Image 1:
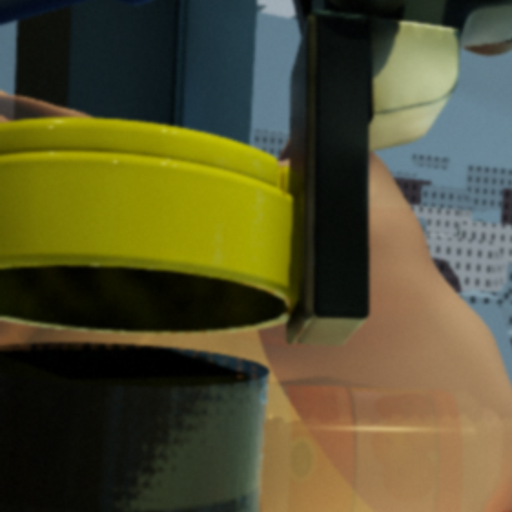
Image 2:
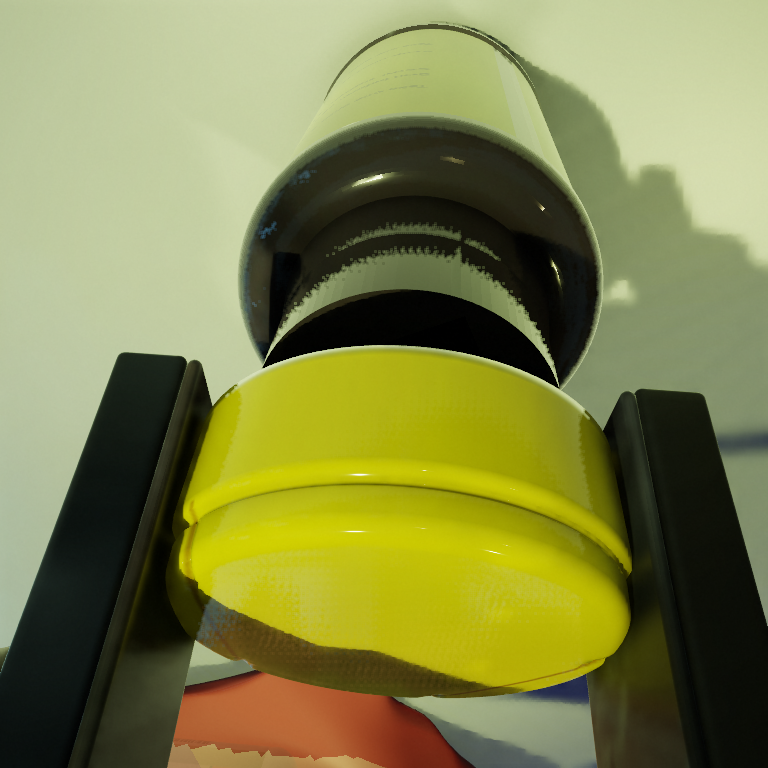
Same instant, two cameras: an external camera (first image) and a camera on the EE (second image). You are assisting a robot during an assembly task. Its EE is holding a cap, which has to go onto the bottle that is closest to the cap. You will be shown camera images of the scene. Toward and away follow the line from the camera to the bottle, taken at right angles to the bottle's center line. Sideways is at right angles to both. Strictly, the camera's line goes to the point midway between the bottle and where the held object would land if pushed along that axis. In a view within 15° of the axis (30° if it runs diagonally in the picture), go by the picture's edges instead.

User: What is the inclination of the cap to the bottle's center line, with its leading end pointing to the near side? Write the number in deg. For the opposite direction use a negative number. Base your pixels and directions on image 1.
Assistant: +18

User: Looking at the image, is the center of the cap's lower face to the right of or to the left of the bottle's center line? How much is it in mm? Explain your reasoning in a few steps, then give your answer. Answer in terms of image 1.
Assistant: Leading end at (125, 302), bottle at (121, 361)
Gap along the axis ≈ 6.8 mm
Pushed straight on, it lands at (122, 360)
Its miss has a component of 0.3 px right
Scale that way ≈ 9.33 px/mm
Offset = 0.3 / 9.33 = 0.0 mm
=> 0.0 mm

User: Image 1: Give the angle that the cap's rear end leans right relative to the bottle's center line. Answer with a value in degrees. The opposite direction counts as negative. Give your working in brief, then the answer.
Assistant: Leading end at (125, 302)
10 mm back along its center line: (130, 220)
If it were straight, that would be at (130, 217)
The difference has a component of 0.3 px right
At about 9.3 px/mm, that's 0.3 / 9.3 = 0.0 mm
Its rear end leans asin(0.0 / 10) = 0° that way
=> 0

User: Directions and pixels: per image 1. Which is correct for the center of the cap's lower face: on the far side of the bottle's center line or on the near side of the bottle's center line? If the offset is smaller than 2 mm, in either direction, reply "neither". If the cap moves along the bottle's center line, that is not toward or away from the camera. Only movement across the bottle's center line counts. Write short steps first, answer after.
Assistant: Image 1: leading end at (125, 302), bottle at (121, 361)
Image 2: leading end at (402, 477), bottle at (406, 428)
Let g be the gap along the axis, d the offset away from image 1's camera, and s the offset to the right in image 1
s ≈ 0.0 mm
In image 1 it looks 6.9 mm out along the axis: 0.99 g + 0.15 d = 6.9
In image 2 it looks 4.9 mm out along the axis: 0.62 g + 0.79 d = 4.9
Solving: g = 6.8 mm, d = 0.8 mm
=> neither
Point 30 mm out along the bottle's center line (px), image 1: (136, 103)
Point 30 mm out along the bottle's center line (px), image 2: (389, 684)
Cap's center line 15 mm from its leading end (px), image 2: (392, 627)
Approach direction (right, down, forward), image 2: [0.07, -0.56, 0.82]
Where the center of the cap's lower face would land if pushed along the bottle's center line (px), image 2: (405, 435)

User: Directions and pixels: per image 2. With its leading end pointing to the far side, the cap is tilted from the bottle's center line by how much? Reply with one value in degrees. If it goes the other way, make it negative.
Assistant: -18

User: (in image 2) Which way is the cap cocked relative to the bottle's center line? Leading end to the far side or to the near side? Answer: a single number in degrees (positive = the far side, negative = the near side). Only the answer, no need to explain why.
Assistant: -18
